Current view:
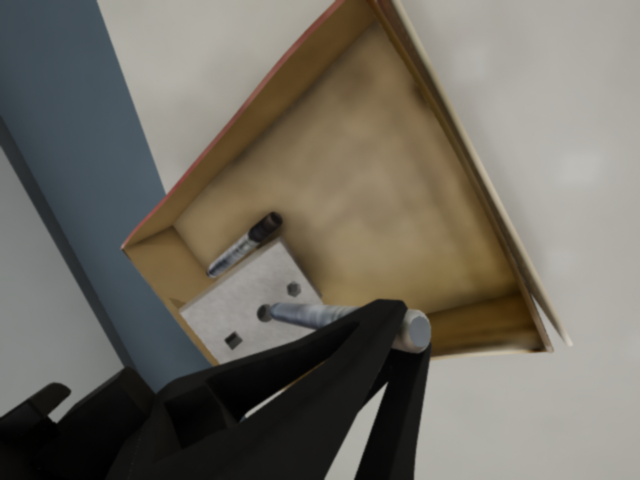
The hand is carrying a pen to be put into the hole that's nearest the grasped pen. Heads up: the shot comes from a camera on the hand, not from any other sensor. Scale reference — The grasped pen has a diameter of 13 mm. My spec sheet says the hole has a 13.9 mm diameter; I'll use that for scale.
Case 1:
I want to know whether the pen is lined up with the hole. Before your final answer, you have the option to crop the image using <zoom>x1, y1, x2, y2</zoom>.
<zoom>220, 240, 320, 340</zoom>
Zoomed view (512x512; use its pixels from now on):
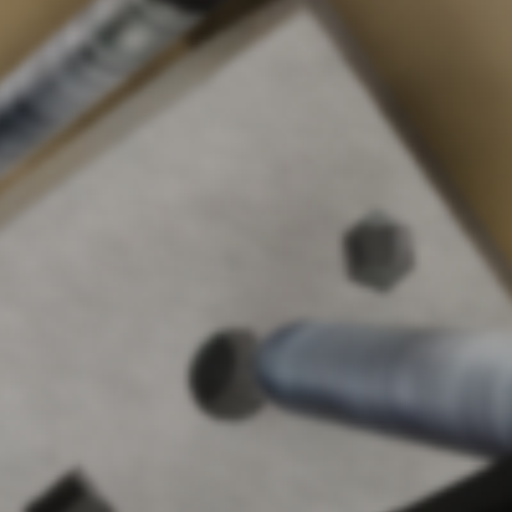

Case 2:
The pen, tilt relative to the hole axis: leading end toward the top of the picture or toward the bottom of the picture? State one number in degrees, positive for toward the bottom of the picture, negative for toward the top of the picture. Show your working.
Leading end at x=267, y=362
50 mm back along its center line: x=396, y=380
If it were straight, that would be at x=394, y=392
The difference has a component of 11.8 px toward the top of the picture
At about 8.7 px/mm, that's 11.8 / 8.7 = 1.4 mm
Its tail end leans asin(1.4 / 50) = 2° that way, so its leading end points toward the bottom of the picture
Final answer: 2
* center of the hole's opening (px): x=234, y=374
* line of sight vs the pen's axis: 18 degrees
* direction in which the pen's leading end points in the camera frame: [-0.46, 0.17, 0.87]
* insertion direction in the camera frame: [-0.45, 0.15, 0.88]
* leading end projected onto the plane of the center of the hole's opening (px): x=251, y=359
